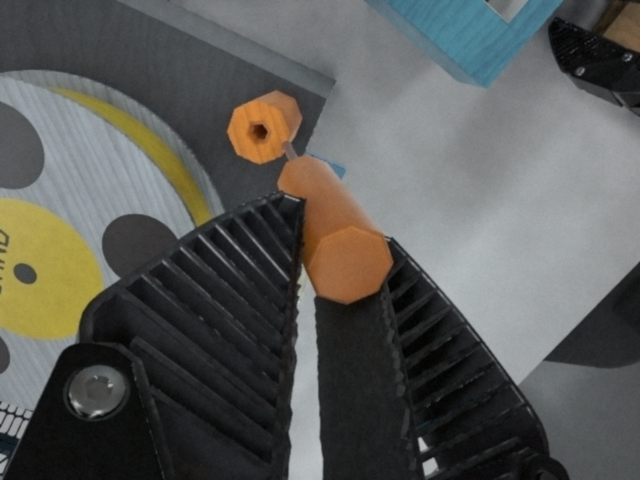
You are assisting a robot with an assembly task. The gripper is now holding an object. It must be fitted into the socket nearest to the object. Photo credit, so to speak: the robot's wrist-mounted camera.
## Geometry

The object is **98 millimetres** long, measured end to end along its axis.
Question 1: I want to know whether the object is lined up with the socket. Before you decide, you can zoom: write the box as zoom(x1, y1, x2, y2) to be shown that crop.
zoom(220, 70, 350, 200)
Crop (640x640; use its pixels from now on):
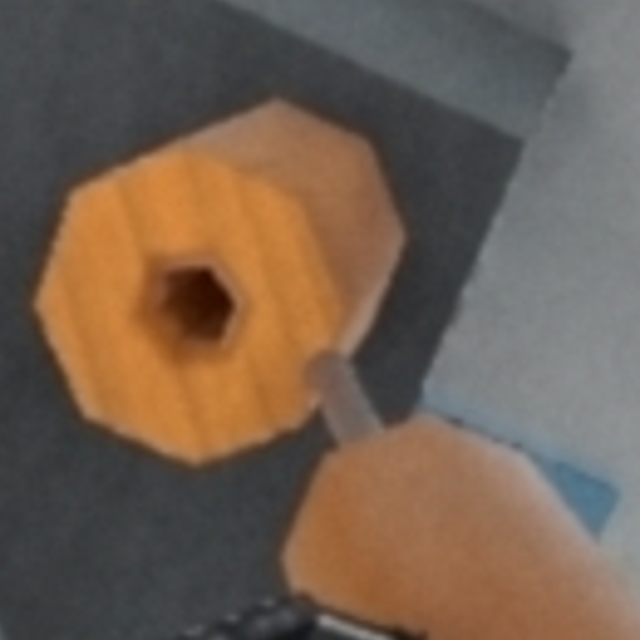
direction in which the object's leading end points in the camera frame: [-0.18, -0.40, 0.90]

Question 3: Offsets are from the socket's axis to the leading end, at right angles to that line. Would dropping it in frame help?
No

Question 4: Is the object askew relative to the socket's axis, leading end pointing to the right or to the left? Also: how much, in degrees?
14° left

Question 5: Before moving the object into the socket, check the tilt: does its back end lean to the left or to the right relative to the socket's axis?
right
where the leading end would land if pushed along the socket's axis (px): (330, 362)
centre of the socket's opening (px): (190, 309)

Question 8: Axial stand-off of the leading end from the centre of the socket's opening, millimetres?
Can't tell exactly from nearly end-on: probably 0 to 13 mm. A look from the side would settle it.
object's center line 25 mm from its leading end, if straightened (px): (272, 443)

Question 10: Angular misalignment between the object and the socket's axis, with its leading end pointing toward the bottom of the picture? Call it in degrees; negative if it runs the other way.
-1

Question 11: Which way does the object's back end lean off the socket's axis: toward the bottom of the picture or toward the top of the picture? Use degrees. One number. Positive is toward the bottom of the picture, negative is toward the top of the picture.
1
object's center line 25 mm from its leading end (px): (367, 448)
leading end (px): (325, 369)
